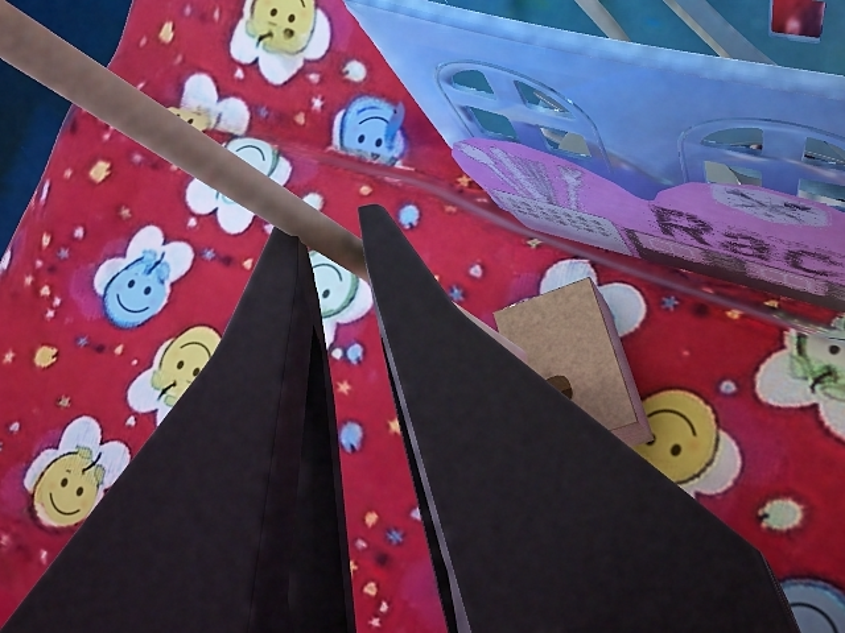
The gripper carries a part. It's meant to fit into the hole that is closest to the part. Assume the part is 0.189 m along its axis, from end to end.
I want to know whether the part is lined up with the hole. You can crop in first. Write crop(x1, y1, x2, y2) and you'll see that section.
crop(470, 330, 610, 470)
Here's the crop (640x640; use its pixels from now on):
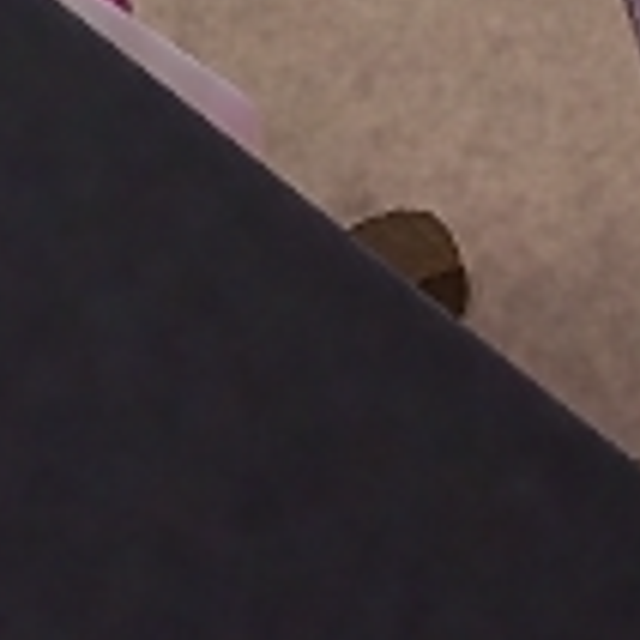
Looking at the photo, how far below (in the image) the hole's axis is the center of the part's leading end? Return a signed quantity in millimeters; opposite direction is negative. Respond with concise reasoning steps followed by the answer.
Leading end at (219, 137), hole at (394, 282)
Gap along the axis ≈ 24.0 mm
Pushed straight in, it lands at (335, 237)
Its miss has a component of 49.2 px up in the image
Scale that way ≈ 17.17 px/mm
Offset = 49.2 / 17.17 = 2.9 mm
=> -2.9
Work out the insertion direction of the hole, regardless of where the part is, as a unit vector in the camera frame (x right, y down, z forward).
[0.37, 0.28, 0.88]
